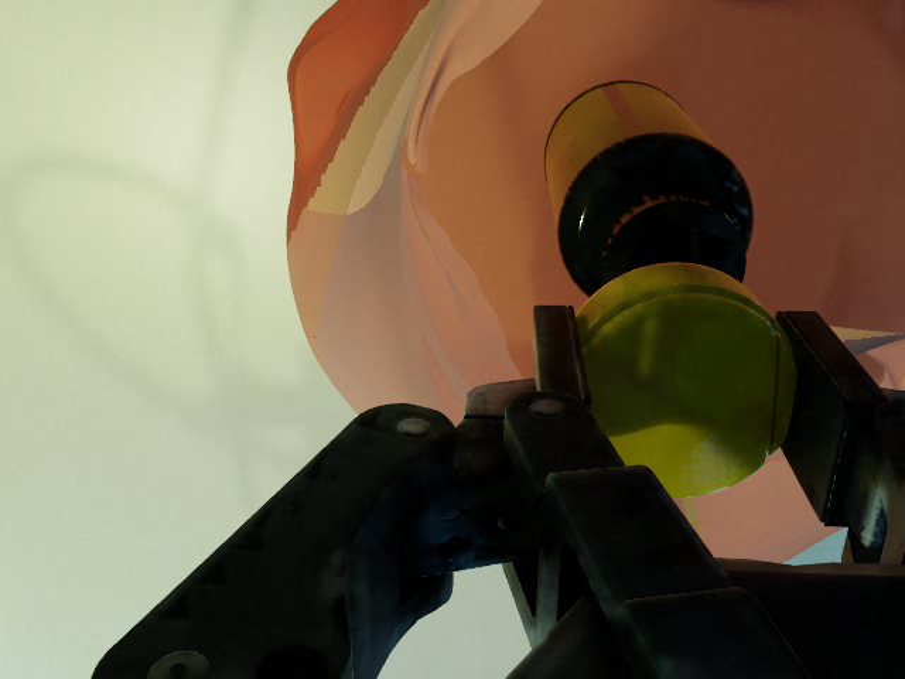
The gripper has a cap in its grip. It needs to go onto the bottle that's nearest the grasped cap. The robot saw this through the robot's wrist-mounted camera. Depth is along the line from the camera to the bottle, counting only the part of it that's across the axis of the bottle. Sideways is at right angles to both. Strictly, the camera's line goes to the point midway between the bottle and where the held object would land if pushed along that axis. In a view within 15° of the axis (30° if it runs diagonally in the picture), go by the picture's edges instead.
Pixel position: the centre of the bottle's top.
(674, 268)
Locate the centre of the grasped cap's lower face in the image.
(666, 362)
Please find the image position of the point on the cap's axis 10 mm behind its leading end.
(676, 387)
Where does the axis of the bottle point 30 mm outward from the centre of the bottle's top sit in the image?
(700, 323)
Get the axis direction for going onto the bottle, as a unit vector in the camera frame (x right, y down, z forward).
[0.04, -0.43, 0.90]
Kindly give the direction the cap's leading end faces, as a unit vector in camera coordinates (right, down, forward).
[0.03, -0.42, 0.91]
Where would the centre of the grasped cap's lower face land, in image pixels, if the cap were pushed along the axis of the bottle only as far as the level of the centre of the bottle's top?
(634, 276)
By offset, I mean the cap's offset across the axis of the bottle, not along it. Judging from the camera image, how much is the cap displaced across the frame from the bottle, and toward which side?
9 mm toward the left
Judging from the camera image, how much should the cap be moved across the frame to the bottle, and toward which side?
9 mm toward the right
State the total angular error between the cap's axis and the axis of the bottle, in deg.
1 degree
